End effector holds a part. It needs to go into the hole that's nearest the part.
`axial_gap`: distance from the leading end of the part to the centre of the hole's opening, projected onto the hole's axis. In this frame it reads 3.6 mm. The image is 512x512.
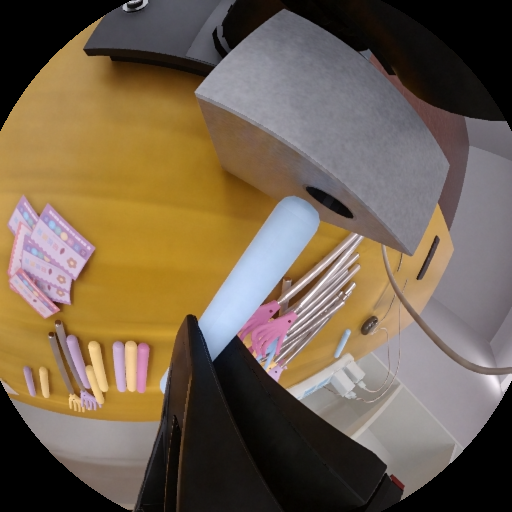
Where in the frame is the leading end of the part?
(307, 202)

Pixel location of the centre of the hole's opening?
(329, 202)

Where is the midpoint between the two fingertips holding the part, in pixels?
(195, 342)

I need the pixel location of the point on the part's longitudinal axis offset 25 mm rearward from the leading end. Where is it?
(257, 272)

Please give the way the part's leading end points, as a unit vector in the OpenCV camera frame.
[0.56, -0.79, -0.24]

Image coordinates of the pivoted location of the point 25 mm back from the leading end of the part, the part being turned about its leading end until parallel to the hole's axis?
(261, 275)

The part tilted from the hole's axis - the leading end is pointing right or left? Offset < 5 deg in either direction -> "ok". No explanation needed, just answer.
ok

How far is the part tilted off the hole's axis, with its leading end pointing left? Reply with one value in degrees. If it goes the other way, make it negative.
-4
